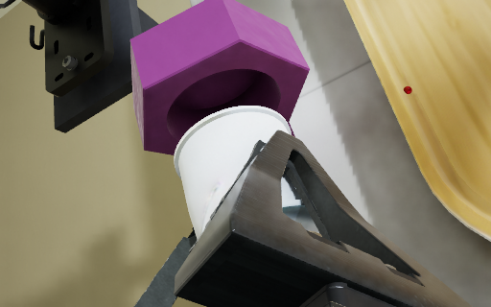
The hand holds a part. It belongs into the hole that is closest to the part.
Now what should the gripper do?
Swing the part's rear end 8 deg away from the camera, pivoting on its leading end. Shift the part 2.3 mm right and 5.0 mm away from the camera. Then slide it straight in.
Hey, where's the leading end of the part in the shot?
(233, 150)
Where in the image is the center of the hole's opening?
(225, 111)
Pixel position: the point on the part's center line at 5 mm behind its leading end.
(236, 159)
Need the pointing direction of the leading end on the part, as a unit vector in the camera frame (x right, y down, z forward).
[-0.29, -0.73, 0.61]
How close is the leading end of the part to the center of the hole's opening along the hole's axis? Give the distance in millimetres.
22.9 mm
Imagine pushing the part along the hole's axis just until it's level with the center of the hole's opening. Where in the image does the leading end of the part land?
(217, 107)
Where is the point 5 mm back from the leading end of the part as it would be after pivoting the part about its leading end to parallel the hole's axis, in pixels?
(237, 160)
